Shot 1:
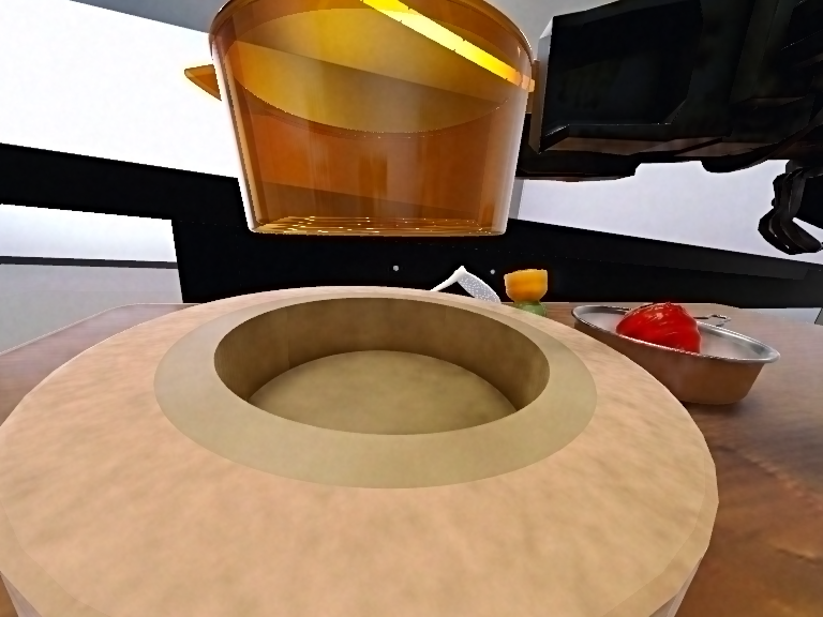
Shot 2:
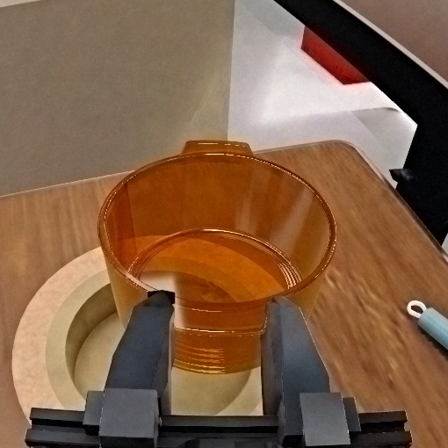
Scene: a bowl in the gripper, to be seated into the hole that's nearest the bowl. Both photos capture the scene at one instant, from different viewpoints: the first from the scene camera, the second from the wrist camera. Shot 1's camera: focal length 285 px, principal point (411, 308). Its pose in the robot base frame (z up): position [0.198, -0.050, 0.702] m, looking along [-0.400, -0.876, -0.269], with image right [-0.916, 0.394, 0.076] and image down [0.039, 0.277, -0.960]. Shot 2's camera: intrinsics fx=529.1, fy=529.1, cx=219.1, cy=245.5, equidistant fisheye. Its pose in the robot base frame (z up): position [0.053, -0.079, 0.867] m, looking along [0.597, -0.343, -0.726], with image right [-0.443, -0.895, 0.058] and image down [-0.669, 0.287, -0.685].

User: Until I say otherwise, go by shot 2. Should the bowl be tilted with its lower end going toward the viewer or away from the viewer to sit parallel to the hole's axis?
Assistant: Away

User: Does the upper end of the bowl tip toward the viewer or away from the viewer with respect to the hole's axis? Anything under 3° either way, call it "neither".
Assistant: Away

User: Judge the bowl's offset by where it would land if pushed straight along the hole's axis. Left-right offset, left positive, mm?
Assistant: -22.2 mm

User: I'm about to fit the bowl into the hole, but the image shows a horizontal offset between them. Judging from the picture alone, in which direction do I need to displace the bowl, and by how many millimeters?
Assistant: Left, 22.2 mm.

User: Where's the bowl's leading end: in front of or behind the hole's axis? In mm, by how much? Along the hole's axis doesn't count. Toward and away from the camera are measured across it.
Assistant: 6.3 mm behind

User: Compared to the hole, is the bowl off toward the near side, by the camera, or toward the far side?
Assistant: Toward the far side, 6.3 mm.
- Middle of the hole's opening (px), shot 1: (390, 332)
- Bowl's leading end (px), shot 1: (382, 232)
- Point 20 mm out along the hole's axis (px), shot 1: (394, 262)
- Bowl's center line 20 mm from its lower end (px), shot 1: (381, 166)
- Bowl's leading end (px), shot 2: (213, 293)
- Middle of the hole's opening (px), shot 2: (159, 342)
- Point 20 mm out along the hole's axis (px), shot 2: (158, 316)
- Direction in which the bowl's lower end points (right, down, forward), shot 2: [-0.05, 0.73, 0.68]
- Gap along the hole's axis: 27.1 mm
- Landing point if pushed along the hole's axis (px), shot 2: (210, 331)
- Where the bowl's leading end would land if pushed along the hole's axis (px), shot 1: (379, 309)

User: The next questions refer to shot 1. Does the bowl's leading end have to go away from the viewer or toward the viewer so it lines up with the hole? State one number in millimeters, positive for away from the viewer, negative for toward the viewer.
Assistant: -22.7

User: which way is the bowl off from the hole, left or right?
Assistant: left

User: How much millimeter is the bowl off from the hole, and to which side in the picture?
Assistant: 4.0 mm to the left
